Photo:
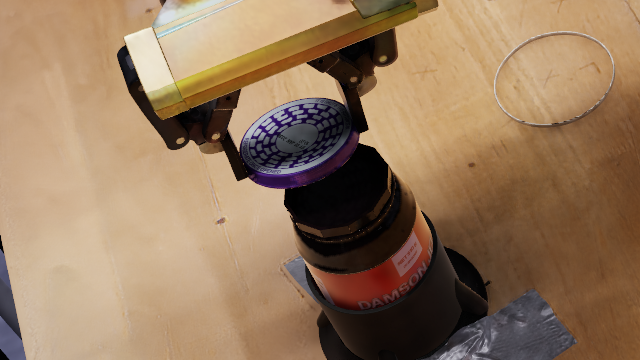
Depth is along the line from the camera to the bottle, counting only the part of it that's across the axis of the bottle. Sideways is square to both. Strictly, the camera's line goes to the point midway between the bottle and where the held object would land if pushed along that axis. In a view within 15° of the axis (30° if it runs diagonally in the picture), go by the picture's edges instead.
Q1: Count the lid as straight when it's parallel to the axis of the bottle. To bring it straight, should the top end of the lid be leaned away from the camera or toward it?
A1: Lean it 10.1 degrees toward the camera.
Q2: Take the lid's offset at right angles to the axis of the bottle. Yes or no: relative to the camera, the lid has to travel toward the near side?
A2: Yes
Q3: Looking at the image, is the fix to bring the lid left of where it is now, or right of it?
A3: The fix is to bring it right.
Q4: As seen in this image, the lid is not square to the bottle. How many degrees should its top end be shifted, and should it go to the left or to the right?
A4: 4.7 degrees, to the left
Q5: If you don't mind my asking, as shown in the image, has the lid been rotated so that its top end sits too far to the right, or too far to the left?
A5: Its top end sits 4.7° too far to the right.
